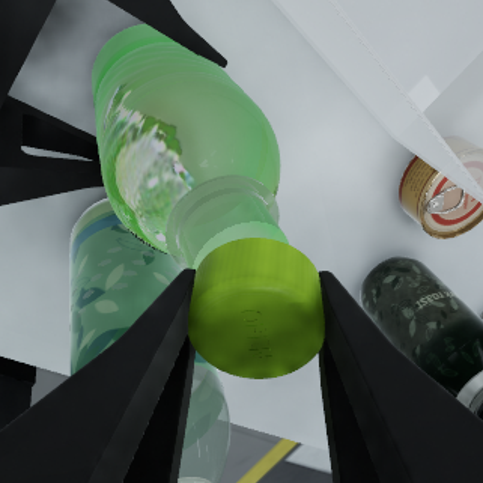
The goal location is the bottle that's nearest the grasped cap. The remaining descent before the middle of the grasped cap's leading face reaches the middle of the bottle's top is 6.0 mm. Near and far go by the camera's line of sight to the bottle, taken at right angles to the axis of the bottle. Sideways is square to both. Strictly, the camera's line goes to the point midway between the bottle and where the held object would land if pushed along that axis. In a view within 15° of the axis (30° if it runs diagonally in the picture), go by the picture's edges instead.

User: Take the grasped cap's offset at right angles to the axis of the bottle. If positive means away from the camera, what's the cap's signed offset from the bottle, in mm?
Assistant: +2.8 mm

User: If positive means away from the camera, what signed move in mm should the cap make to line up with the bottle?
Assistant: -2.8 mm

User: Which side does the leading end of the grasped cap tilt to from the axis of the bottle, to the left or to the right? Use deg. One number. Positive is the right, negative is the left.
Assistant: +21

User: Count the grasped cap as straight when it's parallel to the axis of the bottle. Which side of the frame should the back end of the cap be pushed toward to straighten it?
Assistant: Right
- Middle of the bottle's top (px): (242, 265)
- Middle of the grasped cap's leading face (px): (257, 288)
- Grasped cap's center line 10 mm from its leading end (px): (256, 322)
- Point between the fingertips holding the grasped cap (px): (256, 289)
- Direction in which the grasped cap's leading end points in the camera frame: [0.05, -0.44, 0.89]
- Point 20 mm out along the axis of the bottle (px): (274, 327)
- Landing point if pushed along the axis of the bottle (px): (248, 271)
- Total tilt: 22 deg
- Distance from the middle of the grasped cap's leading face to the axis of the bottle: 2.9 mm
